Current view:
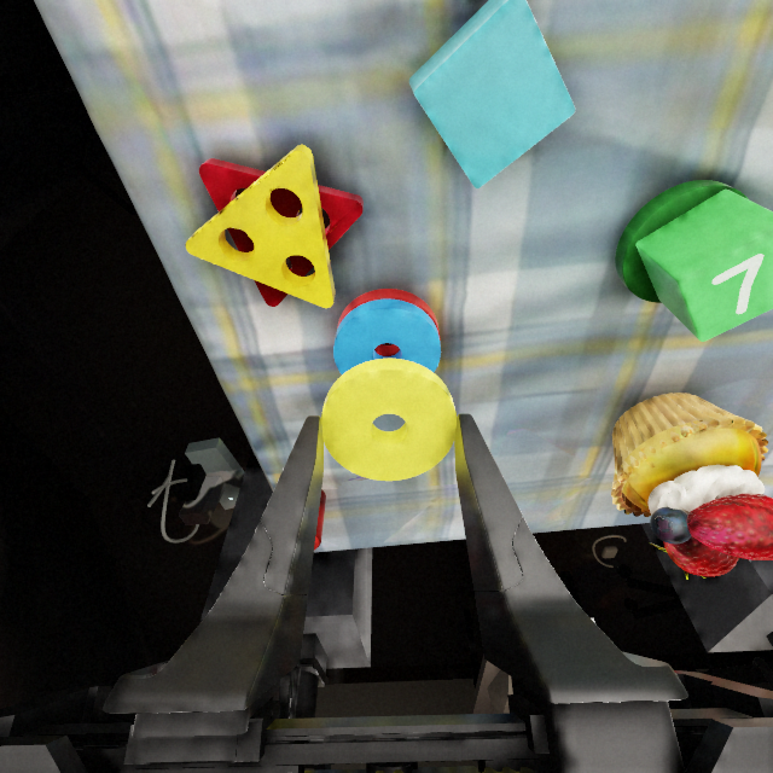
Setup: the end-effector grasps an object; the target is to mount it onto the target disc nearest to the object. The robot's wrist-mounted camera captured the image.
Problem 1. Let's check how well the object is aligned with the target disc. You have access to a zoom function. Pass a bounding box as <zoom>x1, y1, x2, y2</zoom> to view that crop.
<zoom>260, 210, 570, 520</zoom>
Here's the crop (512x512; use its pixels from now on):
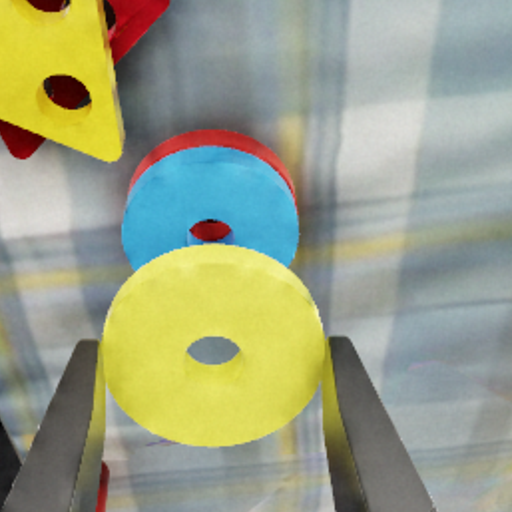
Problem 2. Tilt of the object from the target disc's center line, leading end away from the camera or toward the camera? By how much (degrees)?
away, 10.8 deg
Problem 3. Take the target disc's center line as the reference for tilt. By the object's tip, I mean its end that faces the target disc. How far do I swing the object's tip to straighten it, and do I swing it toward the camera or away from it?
10.8°, toward the camera
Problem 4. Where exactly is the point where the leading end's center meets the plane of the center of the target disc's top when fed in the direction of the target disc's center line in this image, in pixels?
(210, 230)
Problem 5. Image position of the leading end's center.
(212, 340)
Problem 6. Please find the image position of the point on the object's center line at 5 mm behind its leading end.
(213, 354)
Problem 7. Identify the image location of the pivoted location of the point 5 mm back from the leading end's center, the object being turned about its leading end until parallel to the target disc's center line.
(213, 357)
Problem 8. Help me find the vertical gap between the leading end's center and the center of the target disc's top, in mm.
38.3 mm
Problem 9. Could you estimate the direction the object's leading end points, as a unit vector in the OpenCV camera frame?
[-0.01, -0.50, 0.87]
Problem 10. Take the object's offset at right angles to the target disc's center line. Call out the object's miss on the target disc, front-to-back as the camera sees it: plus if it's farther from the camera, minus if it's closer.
-2.9 mm
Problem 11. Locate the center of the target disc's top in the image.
(210, 239)
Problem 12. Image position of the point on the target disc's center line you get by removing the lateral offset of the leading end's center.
(212, 350)
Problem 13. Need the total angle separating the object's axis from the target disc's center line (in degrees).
10.8 deg
